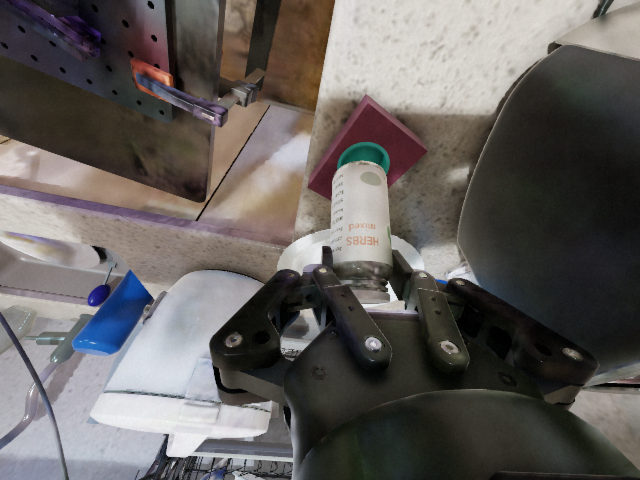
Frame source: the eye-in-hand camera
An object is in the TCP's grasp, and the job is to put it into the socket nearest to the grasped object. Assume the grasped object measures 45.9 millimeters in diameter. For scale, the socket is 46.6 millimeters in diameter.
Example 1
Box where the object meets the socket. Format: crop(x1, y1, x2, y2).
crop(200, 100, 530, 430)
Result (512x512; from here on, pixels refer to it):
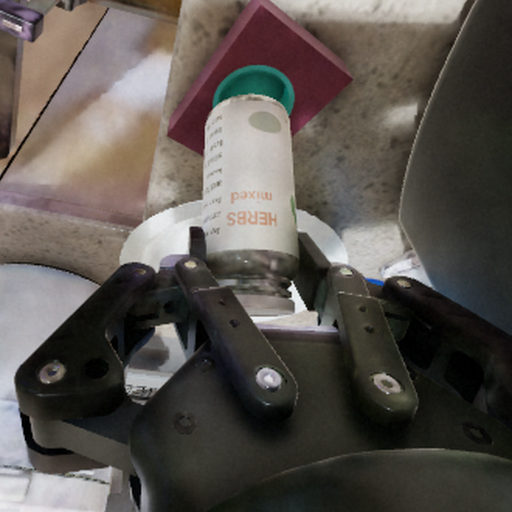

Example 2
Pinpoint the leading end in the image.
(246, 119)

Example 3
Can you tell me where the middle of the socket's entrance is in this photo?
(252, 104)

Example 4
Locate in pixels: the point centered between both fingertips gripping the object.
(244, 244)

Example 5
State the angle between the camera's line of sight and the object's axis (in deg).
52.9

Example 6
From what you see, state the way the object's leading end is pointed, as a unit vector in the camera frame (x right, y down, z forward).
[0.05, -0.93, 0.36]

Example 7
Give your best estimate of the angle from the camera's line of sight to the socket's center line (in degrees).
30.8

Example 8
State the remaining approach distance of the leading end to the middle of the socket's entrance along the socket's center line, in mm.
38 mm

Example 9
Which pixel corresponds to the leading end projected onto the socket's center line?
(256, 138)

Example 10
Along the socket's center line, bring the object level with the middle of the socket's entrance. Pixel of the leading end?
(243, 86)

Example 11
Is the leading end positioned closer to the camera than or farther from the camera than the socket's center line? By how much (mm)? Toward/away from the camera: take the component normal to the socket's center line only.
14 mm closer

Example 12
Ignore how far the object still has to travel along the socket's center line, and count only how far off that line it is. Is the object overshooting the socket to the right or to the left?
left

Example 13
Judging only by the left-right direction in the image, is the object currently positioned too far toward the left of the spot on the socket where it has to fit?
Yes

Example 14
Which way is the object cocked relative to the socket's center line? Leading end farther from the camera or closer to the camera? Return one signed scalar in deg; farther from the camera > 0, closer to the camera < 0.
-20.0

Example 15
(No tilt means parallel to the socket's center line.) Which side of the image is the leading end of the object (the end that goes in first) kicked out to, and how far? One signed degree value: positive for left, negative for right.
-3.8°

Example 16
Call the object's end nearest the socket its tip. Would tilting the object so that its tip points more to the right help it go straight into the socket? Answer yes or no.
no
